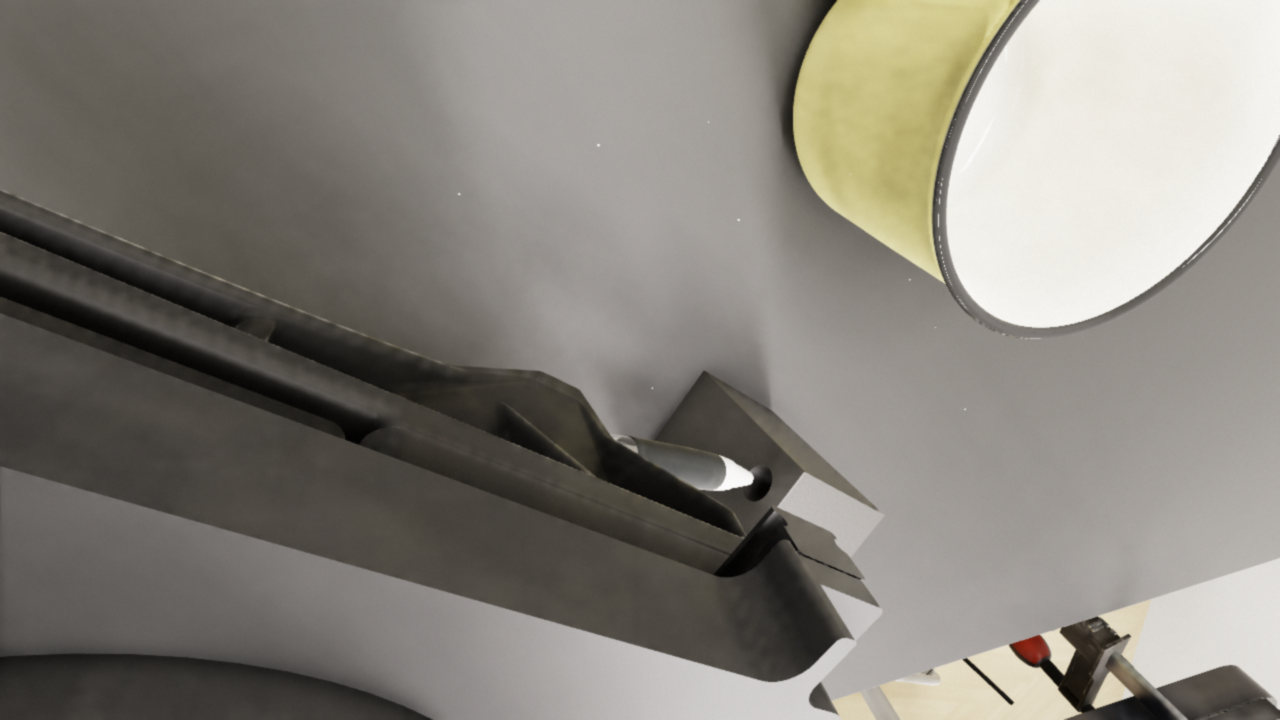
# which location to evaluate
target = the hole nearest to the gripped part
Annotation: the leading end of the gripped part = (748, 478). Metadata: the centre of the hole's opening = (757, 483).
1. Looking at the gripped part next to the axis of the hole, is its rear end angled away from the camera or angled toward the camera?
Toward
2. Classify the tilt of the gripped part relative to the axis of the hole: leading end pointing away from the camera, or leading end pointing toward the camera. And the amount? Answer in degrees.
Away, 14 deg
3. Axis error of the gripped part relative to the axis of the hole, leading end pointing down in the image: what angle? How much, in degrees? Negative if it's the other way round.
-10
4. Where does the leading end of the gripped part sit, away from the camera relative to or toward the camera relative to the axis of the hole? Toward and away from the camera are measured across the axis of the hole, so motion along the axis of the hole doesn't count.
Toward
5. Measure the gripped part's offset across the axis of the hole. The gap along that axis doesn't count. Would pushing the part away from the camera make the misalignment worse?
No
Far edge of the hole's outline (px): (745, 477)
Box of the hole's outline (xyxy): [743, 465, 772, 501]
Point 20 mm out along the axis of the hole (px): (712, 460)
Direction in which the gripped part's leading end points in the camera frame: [0.69, 0.23, 0.68]
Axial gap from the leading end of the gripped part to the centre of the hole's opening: 6.5 mm
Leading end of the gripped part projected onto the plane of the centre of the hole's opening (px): (762, 485)
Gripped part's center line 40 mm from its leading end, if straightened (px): (649, 428)
